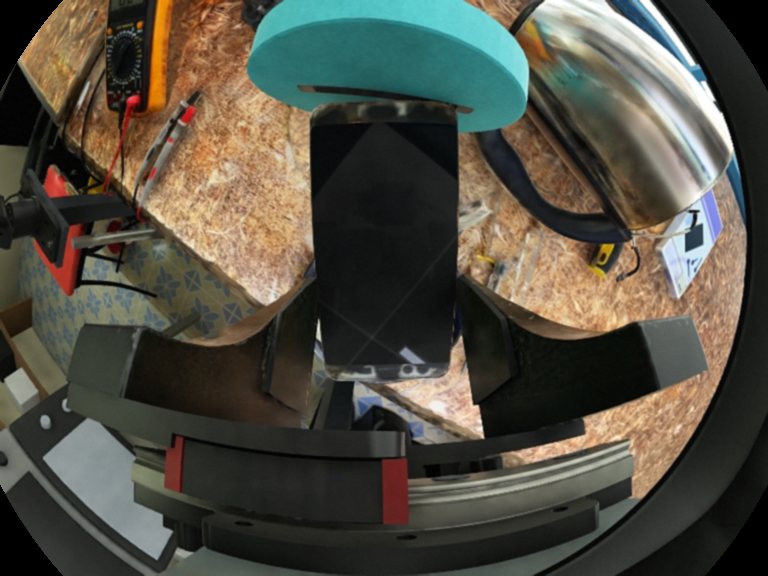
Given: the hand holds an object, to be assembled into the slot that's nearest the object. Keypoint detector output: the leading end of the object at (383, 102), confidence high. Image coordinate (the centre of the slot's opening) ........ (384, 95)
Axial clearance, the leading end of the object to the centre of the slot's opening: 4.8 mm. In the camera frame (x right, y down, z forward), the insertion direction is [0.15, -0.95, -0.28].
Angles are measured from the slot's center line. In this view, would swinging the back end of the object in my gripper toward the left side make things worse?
No

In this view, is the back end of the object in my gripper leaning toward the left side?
No

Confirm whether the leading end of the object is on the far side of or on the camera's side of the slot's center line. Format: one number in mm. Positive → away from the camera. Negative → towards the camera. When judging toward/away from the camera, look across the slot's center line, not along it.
-2.5
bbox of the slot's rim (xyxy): [312, 86, 457, 109]
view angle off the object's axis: 71 degrees
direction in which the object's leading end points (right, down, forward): [-0.02, -0.96, -0.28]
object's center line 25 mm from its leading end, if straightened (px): (375, 149)
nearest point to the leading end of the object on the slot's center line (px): (383, 103)
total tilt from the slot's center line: 9 degrees
